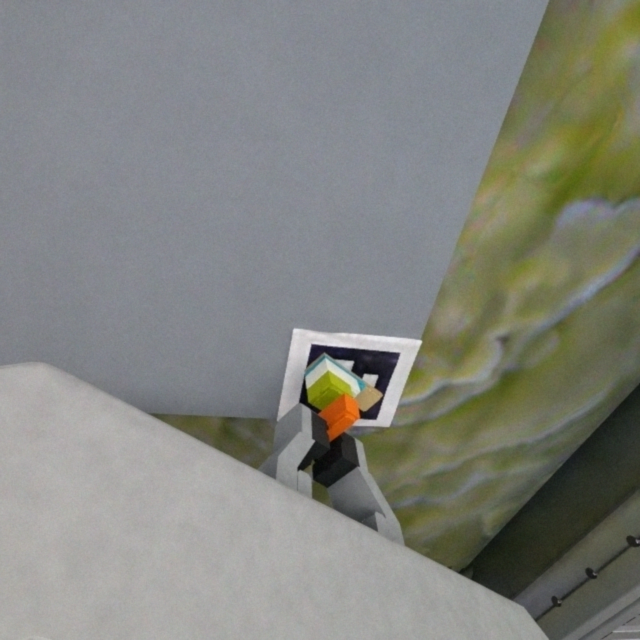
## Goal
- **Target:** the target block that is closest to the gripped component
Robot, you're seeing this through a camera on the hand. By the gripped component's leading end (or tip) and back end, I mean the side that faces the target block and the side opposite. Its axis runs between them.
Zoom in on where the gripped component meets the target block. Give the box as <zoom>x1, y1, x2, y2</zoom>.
<zoom>290, 360, 390, 460</zoom>
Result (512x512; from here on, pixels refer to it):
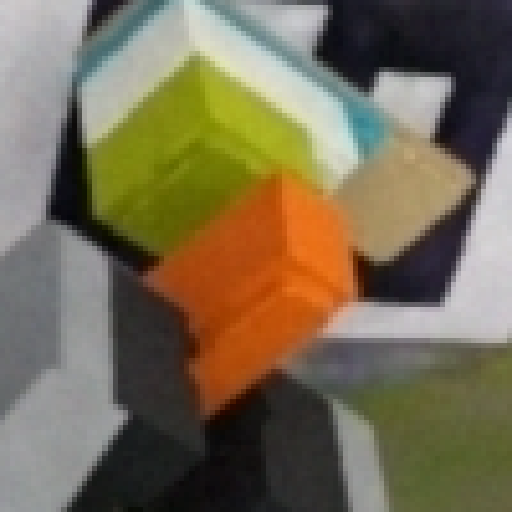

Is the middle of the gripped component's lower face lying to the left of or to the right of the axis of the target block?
Left

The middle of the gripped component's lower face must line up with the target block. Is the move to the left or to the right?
Right

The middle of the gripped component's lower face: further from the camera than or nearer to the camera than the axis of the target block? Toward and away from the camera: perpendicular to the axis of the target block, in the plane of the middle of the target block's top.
Nearer

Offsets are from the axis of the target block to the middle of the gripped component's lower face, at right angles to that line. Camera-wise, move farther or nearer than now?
Farther
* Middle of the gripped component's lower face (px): (184, 291)
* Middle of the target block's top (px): (214, 219)
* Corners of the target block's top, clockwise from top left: (110, 230), (213, 138), (318, 208), (216, 296)
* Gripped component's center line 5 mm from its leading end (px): (186, 336)
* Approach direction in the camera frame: [-0.12, -0.48, 0.87]
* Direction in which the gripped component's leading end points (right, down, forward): [-0.02, -0.51, 0.86]
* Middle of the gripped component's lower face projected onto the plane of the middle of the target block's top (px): (169, 206)
